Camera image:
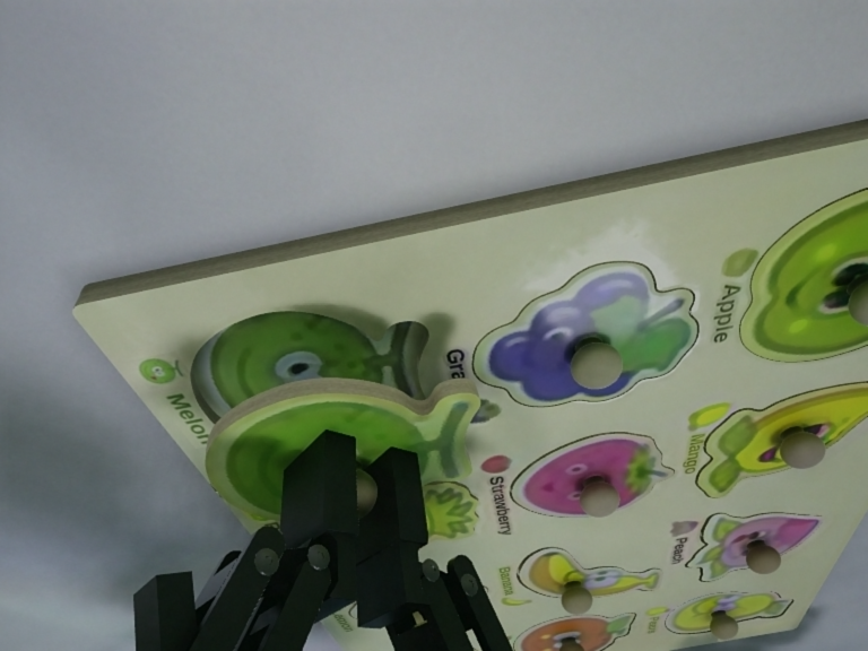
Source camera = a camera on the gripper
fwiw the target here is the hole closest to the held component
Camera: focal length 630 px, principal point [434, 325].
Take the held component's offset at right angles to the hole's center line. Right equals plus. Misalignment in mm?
7.9 mm
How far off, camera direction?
7.5 mm too close to the camera.
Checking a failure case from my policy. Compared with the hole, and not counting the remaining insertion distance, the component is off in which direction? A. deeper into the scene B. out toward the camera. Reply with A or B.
B
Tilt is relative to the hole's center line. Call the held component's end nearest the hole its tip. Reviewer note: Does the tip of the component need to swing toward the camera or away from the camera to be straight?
The tip needs to swing 4° away from the camera.
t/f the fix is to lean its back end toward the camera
true
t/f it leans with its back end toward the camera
false
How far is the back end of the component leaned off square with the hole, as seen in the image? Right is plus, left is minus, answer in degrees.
4°
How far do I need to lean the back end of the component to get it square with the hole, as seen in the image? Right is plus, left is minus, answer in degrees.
-4°
